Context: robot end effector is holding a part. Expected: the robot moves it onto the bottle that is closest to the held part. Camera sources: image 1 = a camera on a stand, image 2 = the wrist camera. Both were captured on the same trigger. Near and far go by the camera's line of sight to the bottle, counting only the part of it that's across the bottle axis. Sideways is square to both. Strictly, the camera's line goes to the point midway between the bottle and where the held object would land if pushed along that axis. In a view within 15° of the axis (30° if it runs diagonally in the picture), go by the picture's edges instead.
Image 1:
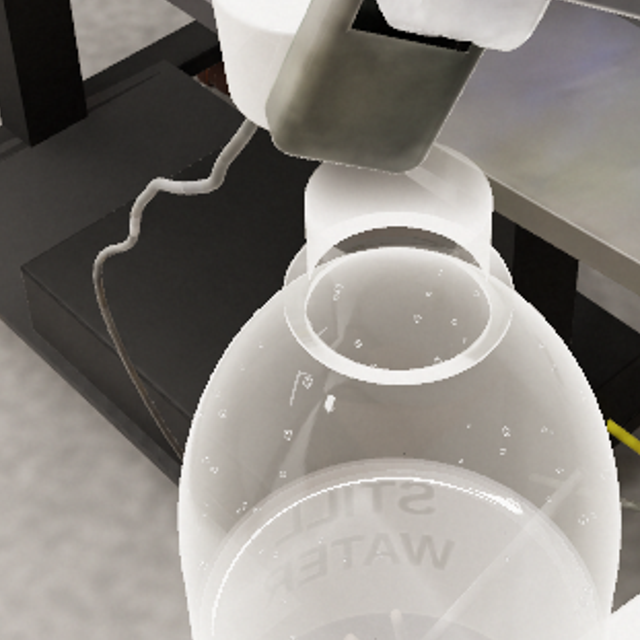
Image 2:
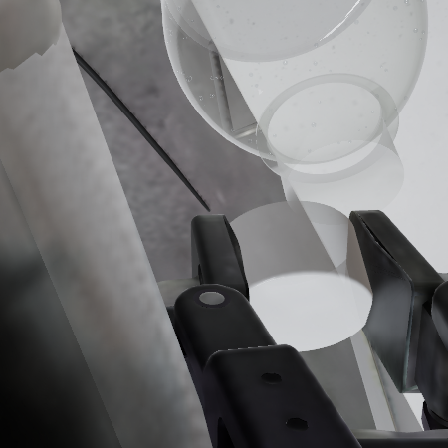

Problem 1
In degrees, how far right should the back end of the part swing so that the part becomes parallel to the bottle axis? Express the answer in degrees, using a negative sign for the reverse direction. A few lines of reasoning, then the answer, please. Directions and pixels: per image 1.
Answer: Leading end at (334, 68)
10 mm back along its center line: (326, 10)
If it were straight, that would be at (332, 9)
The difference has a component of 5.8 px left
At about 7.46 px/mm, that's 5.8 / 7.46 = 0.8 mm
Its back end leans asin(0.8 / 10) = 5° that way, so its leading end points right
So: 5
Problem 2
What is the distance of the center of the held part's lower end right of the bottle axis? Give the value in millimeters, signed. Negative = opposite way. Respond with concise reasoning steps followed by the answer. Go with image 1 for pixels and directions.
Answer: Leading end at (334, 68), bottle at (397, 287)
Gap along the axis ≈ 30.1 mm
Pushed straight on, it lands at (338, 226)
Its miss has a component of 58.2 px left
Scale that way ≈ 6.83 px/mm
Offset = 58.2 / 6.83 = 8.5 mm
So: -8.5
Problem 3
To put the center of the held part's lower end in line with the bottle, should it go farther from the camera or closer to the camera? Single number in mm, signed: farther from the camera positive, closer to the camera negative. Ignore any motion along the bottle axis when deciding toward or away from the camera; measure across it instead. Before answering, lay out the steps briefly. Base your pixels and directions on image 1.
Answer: Image 1: leading end at (334, 68), bottle at (397, 287)
Image 2: leading end at (284, 245), bottle at (327, 134)
Let g be the gap along the axis, d the offset away from image 1's camera, and s the offset to the right in image 1
s ≈ -8.5 mm
In image 1 it looks 30.1 mm out along the axis: 0.7 g + 0.72 d + 0.02 s = 30.1
In image 2 it looks 20.2 mm out along the axis: 0.67 g - 0.4 d - 0.62 s = 20.2
Solving: g = 30.0 mm, d = 12.9 mm
So: -12.9
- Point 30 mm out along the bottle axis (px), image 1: (398, 128)
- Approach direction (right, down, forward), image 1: [0.05, 0.76, 0.65]
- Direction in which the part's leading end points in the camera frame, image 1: [0.13, 0.75, 0.65]
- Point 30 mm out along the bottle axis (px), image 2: (357, 225)
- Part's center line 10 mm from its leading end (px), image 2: (292, 283)
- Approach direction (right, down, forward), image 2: [0.04, -0.67, 0.74]
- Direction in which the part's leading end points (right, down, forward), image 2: [0.03, -0.72, 0.69]
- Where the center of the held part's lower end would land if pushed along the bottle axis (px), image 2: (264, 154)
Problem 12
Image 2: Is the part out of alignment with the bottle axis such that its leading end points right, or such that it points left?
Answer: Right
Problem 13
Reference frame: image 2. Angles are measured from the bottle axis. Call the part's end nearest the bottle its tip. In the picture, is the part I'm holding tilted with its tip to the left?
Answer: No
